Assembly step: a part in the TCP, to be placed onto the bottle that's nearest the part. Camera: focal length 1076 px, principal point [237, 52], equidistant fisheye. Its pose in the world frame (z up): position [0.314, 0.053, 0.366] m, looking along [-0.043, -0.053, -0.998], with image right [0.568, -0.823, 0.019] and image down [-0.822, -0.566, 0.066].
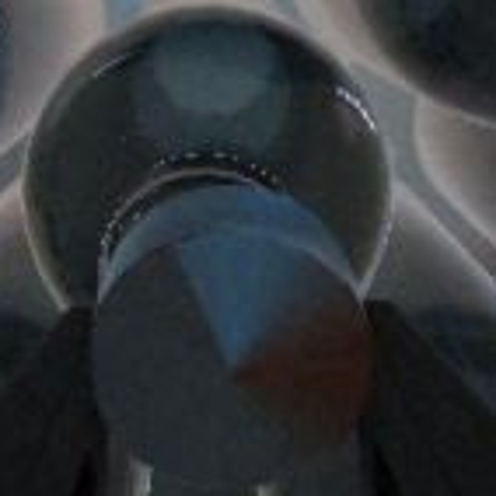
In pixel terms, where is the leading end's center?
[229, 306]
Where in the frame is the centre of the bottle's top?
[203, 292]
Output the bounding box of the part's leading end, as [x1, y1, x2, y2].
[103, 185, 354, 417]
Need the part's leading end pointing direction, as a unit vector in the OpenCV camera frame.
[-0.02, -0.14, 0.99]
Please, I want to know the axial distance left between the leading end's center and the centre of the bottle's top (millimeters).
4 mm
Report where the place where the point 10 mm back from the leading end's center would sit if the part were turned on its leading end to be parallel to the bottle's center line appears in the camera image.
[230, 335]
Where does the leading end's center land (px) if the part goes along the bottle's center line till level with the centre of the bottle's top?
[228, 295]
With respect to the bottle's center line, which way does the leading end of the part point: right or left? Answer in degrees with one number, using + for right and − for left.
0
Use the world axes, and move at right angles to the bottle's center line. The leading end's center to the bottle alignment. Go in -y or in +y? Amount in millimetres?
+y, 3 mm
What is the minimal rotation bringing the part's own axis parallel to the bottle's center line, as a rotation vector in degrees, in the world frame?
[-2, 4, 0]
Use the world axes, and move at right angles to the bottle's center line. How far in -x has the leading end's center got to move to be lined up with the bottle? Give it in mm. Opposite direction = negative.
+1
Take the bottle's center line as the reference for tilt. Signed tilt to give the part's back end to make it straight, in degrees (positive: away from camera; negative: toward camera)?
-4°
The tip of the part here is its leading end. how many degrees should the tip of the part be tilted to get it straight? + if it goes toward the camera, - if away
-4°
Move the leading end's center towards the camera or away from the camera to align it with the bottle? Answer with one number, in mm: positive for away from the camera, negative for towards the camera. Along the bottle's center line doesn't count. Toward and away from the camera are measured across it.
0
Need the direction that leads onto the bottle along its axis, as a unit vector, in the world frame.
[0.00, 0.00, -1.00]
